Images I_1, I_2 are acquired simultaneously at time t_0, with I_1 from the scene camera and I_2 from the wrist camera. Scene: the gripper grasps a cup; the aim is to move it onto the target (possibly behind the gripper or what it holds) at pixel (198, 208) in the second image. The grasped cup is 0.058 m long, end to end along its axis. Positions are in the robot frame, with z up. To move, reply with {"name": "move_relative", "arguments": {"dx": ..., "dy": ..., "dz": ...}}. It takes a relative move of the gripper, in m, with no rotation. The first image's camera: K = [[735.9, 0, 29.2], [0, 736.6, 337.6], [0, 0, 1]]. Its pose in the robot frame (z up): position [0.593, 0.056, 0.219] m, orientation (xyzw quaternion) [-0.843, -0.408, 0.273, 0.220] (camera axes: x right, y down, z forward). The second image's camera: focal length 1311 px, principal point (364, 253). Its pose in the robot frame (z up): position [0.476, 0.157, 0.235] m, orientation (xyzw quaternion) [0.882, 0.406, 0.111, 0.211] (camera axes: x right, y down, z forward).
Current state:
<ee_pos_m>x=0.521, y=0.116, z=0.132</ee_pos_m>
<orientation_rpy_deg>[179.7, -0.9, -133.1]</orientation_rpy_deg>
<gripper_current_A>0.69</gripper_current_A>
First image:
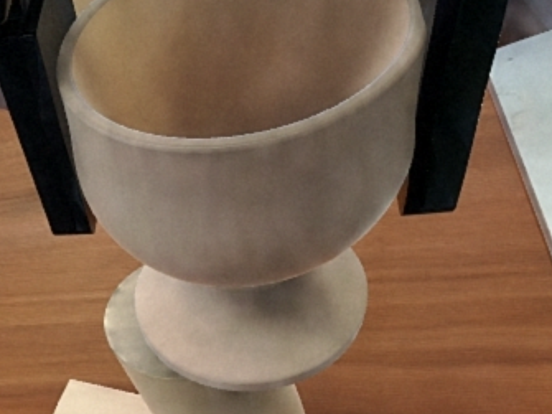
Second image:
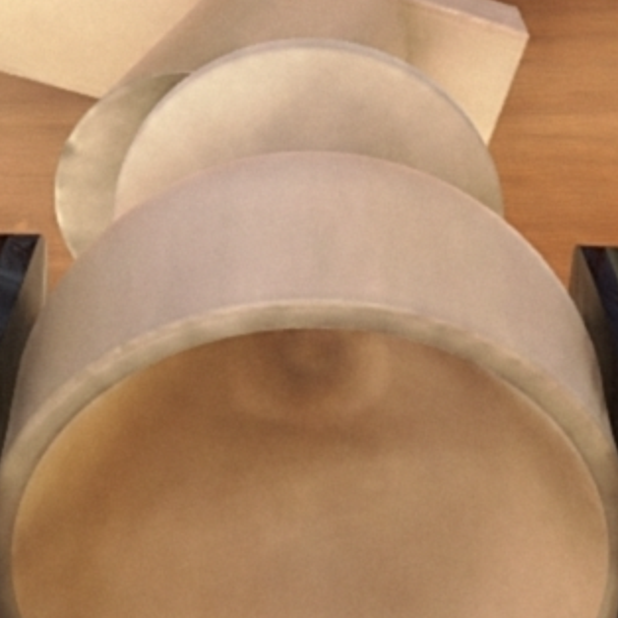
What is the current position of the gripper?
x=0.521, y=0.116, z=0.132

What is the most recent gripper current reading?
0.69 A

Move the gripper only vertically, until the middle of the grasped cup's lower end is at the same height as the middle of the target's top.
{"name": "move_relative", "arguments": {"dx": 0.000, "dy": 0.000, "dz": -0.002}}

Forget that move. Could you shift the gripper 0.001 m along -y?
{"name": "move_relative", "arguments": {"dx": 0.000, "dy": -0.001, "dz": 0.000}}
